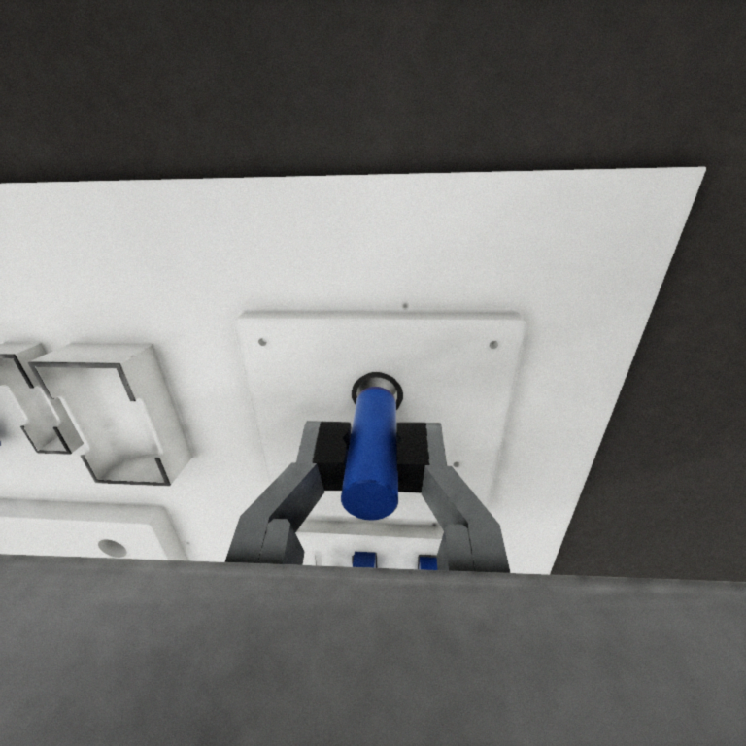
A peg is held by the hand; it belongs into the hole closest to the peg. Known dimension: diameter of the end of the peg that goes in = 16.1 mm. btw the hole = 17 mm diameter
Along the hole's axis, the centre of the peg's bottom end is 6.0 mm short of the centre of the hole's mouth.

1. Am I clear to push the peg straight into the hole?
Yes. It's lined up and straight, so slide it straight in.
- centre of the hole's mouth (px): [377, 395]
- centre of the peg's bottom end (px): [376, 402]
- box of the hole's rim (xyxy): [356, 377, 397, 411]
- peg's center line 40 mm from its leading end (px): [370, 476]
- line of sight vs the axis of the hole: 32.2°
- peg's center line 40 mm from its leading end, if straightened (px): [367, 475]
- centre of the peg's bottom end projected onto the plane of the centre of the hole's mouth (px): [377, 394]
